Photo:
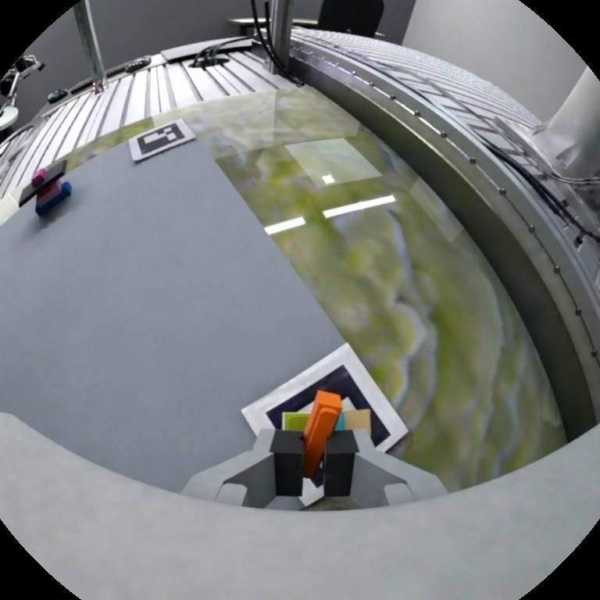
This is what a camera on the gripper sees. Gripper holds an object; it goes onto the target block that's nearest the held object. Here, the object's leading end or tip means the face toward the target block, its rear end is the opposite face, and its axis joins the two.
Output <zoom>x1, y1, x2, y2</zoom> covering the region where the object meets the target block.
<zoom>250, 370, 380, 500</zoom>
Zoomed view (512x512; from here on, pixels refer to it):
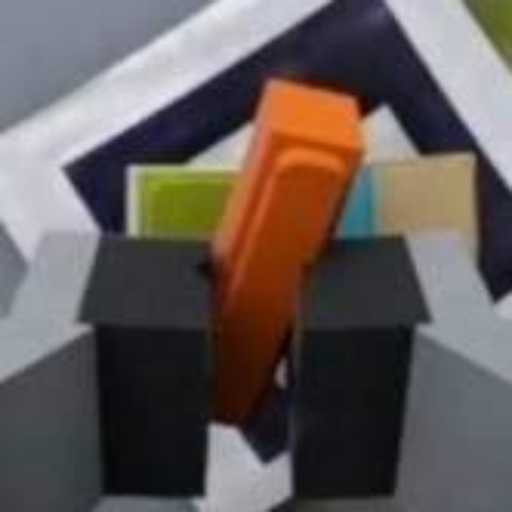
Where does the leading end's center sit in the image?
(260, 234)
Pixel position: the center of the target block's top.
(214, 241)
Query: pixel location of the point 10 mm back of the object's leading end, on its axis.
(262, 297)
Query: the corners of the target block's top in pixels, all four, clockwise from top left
(149, 179), (277, 177), (279, 301), (149, 304)
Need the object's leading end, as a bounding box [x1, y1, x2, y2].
[175, 78, 355, 364]
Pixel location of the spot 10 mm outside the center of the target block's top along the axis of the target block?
(227, 250)
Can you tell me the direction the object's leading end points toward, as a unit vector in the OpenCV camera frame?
[0.04, -0.08, 1.00]
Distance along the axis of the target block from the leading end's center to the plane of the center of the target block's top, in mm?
Unclear from nearly end-on: roughly 6 to 18 mm. A look from the side would help.
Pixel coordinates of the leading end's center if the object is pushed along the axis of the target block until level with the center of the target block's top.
(234, 222)
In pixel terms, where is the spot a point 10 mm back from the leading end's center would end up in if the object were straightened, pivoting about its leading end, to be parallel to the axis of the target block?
(281, 243)
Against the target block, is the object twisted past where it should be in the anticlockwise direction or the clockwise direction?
clockwise
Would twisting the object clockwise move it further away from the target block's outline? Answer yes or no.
Yes
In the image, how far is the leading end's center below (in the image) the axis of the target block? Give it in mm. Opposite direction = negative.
-2.1
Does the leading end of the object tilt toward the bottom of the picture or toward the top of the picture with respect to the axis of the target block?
up
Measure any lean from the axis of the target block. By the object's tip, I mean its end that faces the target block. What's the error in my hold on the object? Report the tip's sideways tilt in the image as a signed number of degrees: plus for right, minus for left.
7.7°
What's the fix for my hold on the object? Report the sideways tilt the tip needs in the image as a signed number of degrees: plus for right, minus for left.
-7.7°
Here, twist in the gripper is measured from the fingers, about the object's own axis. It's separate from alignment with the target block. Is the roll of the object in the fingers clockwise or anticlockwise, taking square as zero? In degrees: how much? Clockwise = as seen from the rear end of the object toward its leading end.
clockwise, 15.1°
